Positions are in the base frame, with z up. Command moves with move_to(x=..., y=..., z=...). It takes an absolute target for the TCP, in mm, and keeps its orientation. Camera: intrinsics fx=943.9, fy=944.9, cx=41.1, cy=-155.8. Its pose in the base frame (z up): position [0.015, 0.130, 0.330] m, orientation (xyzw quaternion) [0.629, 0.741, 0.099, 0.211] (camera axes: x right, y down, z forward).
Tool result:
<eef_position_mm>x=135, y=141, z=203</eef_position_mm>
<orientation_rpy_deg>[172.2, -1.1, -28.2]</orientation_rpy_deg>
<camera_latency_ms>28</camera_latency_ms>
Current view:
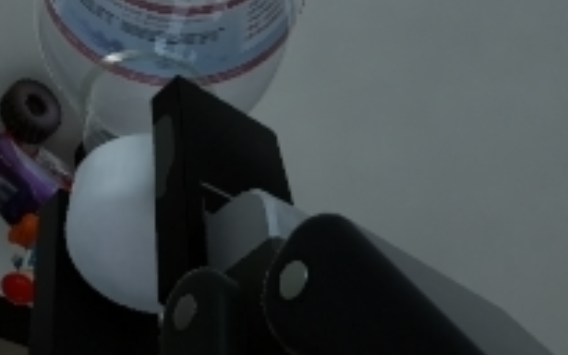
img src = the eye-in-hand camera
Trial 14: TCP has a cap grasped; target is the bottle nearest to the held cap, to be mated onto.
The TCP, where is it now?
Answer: x=135, y=141, z=203
